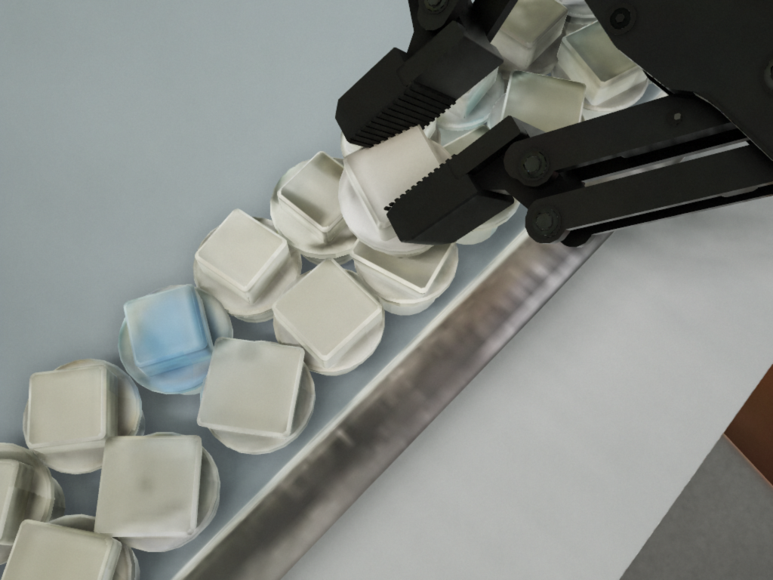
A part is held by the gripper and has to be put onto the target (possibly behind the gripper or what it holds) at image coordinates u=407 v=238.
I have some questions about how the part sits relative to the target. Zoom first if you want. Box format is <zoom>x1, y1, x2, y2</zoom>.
<zoom>260, 110, 520, 370</zoom>
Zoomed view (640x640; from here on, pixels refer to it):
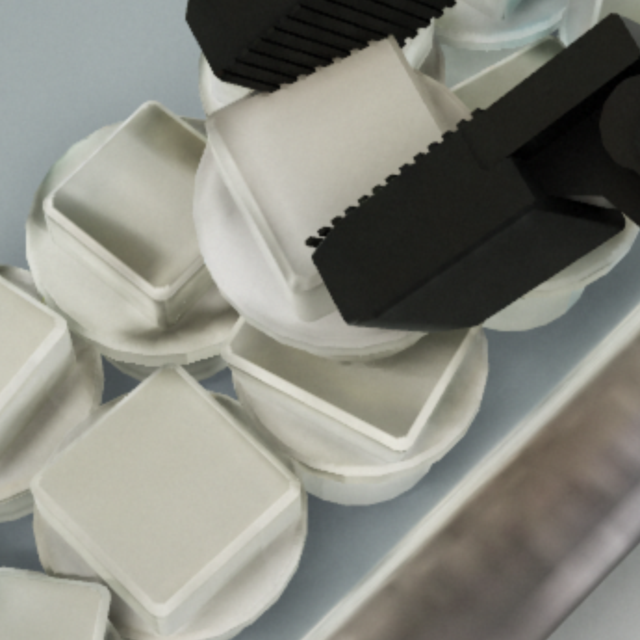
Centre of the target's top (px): (362, 315)
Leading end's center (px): (355, 267)
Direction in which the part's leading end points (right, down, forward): [0.06, 0.23, 0.97]
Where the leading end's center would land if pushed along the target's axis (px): (354, 277)
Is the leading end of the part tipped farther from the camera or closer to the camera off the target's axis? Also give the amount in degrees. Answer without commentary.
9 deg farther
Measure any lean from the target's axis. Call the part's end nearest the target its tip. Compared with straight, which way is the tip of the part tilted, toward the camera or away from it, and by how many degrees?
Away from the camera, 9°
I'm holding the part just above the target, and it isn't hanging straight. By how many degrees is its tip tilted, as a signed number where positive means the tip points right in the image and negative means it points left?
3°
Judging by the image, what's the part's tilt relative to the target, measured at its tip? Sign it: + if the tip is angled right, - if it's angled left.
3°
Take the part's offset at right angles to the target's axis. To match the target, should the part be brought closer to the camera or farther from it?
Closer
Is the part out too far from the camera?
Yes
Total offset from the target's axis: 4 mm
